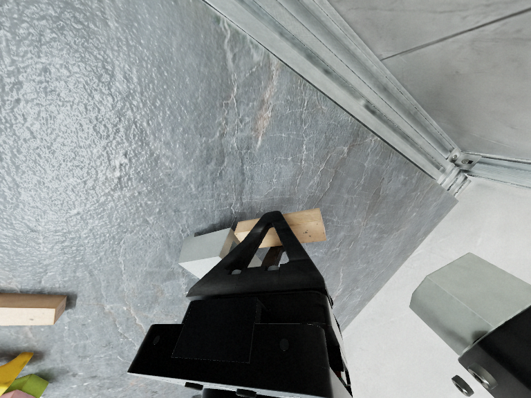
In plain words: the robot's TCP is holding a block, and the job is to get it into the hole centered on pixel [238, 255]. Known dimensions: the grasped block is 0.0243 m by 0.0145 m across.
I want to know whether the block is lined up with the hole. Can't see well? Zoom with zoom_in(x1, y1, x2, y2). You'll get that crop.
zoom_in(200, 160, 350, 310)
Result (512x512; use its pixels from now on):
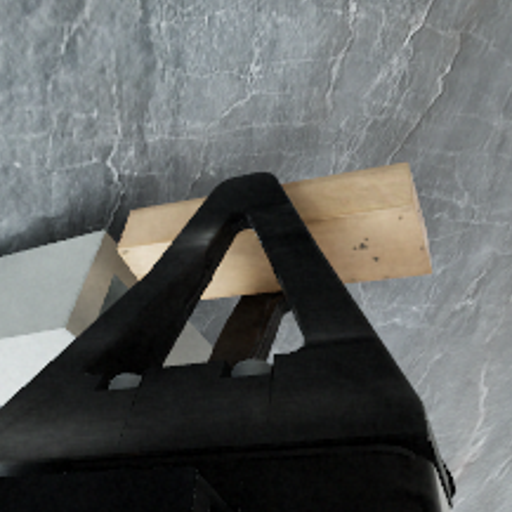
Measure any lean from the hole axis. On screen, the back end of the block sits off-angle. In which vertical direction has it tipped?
Down
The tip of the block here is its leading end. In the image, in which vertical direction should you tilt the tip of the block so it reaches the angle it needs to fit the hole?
Down
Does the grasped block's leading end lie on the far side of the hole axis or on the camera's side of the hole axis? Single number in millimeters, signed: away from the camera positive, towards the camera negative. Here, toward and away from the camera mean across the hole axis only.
5
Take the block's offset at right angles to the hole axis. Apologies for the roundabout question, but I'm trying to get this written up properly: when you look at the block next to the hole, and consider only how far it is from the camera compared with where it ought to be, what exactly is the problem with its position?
It's too far from the camera
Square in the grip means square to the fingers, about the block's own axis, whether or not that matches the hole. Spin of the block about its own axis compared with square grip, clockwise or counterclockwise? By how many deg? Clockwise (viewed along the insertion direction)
counterclockwise, 0.2 deg
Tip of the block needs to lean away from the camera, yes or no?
Yes
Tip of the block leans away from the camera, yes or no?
No
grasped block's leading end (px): (143, 257)
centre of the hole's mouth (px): (132, 324)
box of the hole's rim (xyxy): [94, 273, 164, 375]
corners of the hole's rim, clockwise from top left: (114, 273), (164, 324), (150, 375), (94, 324)
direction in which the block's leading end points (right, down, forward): [-0.92, 0.20, 0.34]
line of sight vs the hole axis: 51.8 deg
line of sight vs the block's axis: 60.2 deg
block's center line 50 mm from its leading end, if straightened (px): (308, 220)
